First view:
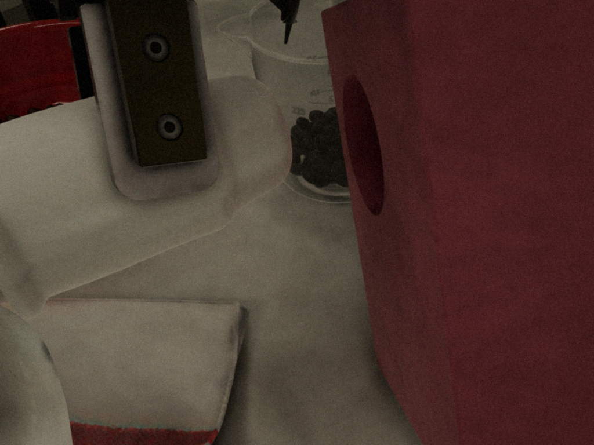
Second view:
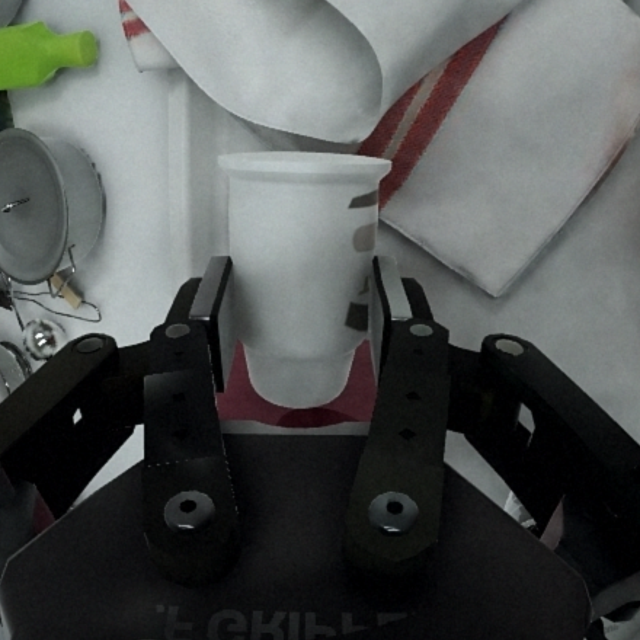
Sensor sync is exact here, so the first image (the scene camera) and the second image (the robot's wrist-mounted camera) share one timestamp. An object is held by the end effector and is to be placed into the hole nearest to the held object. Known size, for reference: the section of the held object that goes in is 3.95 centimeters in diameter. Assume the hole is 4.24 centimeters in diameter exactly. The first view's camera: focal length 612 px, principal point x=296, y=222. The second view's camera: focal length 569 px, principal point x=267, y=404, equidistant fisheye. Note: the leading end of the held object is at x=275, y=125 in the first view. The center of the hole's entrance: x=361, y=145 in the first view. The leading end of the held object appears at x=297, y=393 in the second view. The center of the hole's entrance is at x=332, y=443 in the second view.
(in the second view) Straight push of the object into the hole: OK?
No. Tilt the object's back end 14 degrees right and 3 degrees to the near side, pivoting on its leading end. Shift the object 16.4 mm right and 17.5 mm to the far side. Then slide it straight in.
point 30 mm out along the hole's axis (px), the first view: x=262, y=166
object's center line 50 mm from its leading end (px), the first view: x=82, y=192
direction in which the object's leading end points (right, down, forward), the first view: [0.89, -0.36, 0.28]
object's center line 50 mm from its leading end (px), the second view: x=302, y=231
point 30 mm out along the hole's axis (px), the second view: x=359, y=373
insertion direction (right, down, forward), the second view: [-0.23, 0.80, 0.56]
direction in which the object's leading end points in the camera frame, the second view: [-0.01, 0.88, 0.48]
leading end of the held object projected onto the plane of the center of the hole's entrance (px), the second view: x=277, y=455
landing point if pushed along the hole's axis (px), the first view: x=373, y=105
